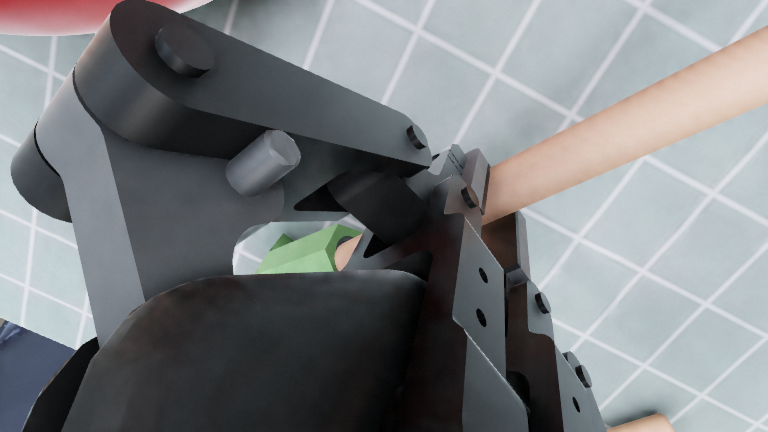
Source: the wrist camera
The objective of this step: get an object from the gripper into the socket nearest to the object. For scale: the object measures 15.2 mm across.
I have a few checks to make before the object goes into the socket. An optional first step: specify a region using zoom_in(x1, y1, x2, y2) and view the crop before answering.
zoom_in(270, 210, 380, 320)
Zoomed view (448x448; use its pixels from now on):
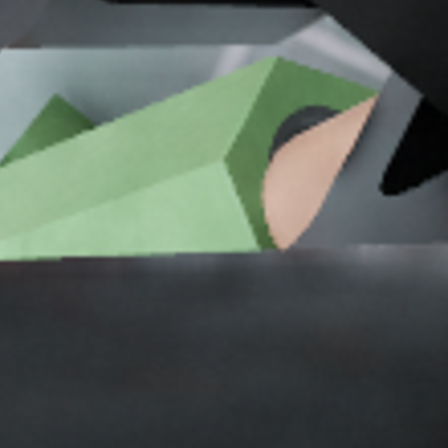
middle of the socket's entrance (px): (332, 191)
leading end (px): (307, 218)
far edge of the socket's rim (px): (379, 175)
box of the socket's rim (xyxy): [277, 117, 384, 266]
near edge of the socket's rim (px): (282, 207)
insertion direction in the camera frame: [-0.76, 0.30, 0.58]
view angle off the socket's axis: 48.4 degrees
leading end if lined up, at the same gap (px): (364, 180)
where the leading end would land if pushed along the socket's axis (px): (274, 228)

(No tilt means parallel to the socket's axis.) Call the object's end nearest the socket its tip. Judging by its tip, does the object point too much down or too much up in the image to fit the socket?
down

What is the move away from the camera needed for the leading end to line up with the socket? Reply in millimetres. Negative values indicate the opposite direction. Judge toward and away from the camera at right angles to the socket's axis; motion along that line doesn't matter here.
+10.0

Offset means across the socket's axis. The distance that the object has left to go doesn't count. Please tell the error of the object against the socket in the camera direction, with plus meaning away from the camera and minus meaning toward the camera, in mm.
-10.0 mm
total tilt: 5.4 degrees
